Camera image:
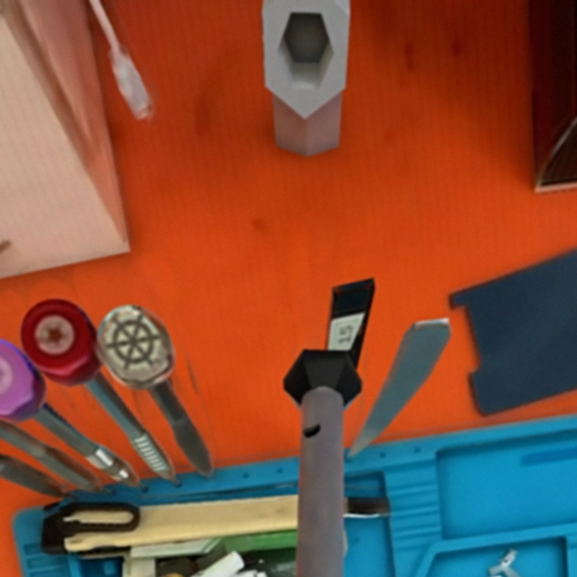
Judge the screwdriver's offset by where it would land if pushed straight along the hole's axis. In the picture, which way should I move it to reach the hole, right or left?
left
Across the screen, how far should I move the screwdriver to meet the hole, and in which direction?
7 mm to the left
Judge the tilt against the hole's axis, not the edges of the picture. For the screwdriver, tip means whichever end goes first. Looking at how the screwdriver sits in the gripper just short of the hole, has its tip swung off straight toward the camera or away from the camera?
Its tip has swung 4.8° toward the camera.
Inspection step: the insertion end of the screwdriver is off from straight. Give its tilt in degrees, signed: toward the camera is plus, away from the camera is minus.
4.8°
